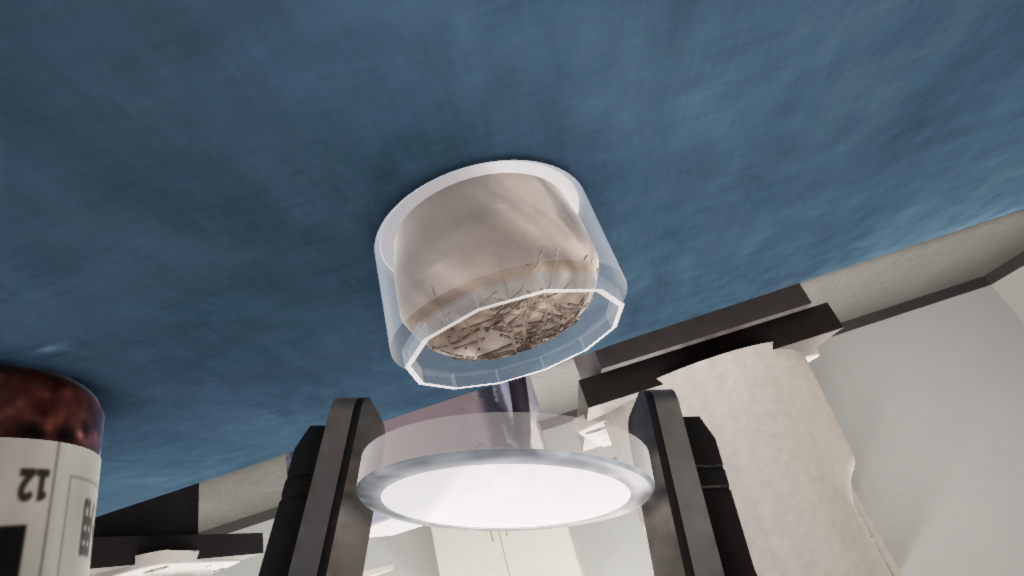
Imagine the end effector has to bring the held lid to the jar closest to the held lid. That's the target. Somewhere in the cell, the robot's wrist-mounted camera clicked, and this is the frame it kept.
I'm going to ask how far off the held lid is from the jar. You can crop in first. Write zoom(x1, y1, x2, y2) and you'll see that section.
zoom(220, 86, 710, 576)
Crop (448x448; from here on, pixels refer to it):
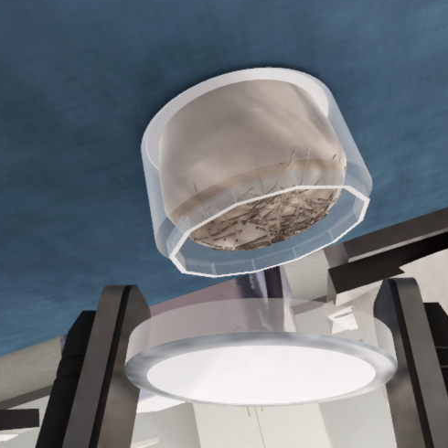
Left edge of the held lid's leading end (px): [137, 355]
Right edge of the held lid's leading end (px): [391, 342]
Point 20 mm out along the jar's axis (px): [294, 309]
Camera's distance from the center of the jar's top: 12.1 cm
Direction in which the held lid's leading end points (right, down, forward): [-0.01, -0.80, 0.60]
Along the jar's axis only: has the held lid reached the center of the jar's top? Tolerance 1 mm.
No
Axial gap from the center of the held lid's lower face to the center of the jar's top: 26.6 mm
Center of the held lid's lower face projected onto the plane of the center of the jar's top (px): [234, 247]
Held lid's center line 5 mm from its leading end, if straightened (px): [267, 370]
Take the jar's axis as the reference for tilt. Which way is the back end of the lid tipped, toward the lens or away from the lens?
Toward the lens
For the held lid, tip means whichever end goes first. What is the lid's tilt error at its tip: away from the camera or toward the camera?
The tip is off by 10.5° away from the camera.
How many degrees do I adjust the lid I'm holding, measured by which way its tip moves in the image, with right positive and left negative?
-14.2°
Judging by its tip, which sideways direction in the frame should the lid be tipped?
Left
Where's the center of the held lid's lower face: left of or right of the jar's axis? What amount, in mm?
Left, 10.5 mm
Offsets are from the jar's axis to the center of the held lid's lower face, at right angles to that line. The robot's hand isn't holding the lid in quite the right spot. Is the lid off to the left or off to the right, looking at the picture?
It's off to the left.
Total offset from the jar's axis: 10.5 mm
